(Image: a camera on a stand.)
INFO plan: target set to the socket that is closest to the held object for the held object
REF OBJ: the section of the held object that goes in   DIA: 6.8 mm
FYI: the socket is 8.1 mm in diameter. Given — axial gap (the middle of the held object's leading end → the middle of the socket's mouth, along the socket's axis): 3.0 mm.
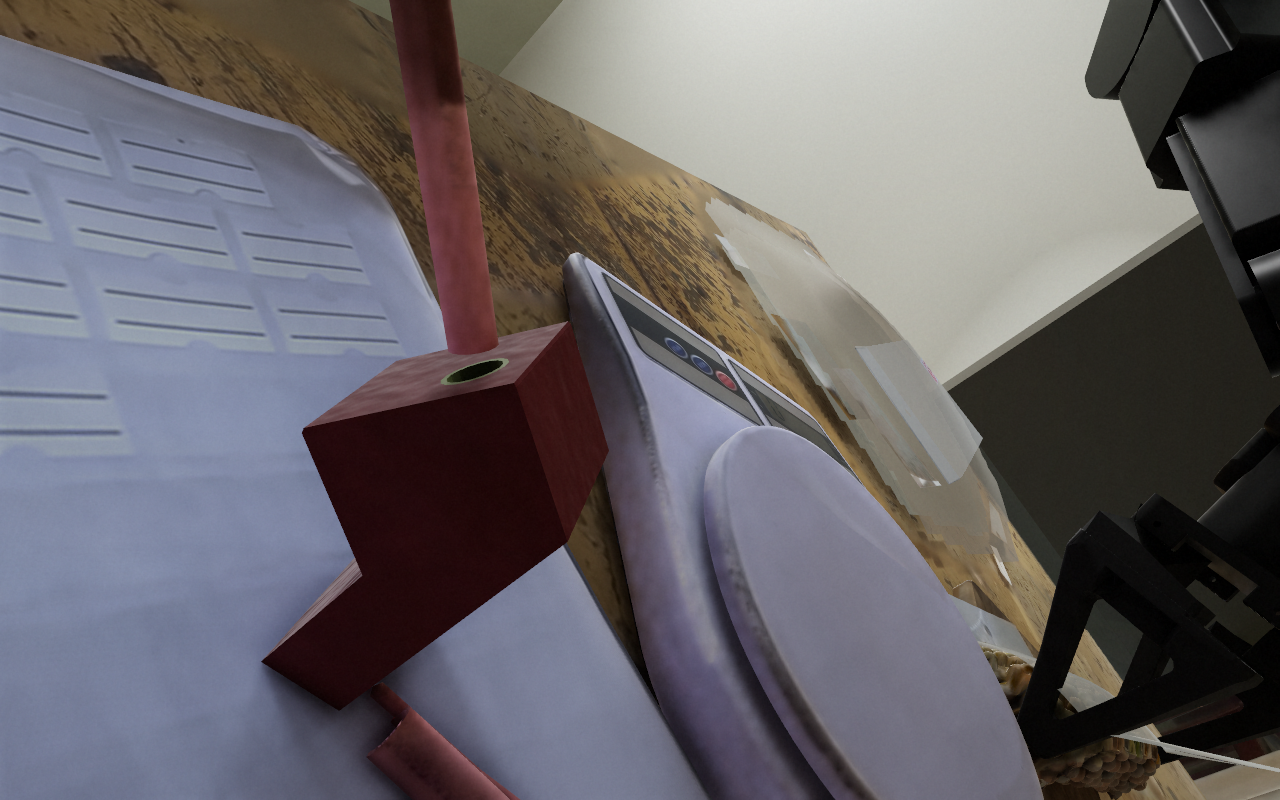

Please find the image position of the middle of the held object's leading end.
(474, 353)
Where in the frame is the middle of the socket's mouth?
(474, 371)
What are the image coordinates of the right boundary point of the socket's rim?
(503, 361)
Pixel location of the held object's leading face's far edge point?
(472, 346)
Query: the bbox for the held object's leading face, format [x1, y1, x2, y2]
[449, 346, 499, 362]
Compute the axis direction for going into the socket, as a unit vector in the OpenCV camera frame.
[0.26, 0.92, 0.31]
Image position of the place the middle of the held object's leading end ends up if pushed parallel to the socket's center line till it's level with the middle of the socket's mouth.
(481, 374)
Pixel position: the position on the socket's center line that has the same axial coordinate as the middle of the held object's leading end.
(467, 351)
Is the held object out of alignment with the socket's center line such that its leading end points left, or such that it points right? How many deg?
10° left
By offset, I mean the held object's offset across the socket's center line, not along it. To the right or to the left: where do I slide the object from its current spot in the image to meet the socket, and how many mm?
To the left, 1 mm
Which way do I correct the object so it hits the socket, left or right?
left
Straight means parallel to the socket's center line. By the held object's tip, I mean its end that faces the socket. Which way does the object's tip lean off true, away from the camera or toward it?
Away
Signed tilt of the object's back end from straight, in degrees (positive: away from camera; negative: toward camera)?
-6°
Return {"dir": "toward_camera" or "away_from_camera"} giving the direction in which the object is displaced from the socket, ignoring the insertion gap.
{"dir": "toward_camera"}
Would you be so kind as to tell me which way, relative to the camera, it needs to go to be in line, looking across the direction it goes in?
Away from the camera
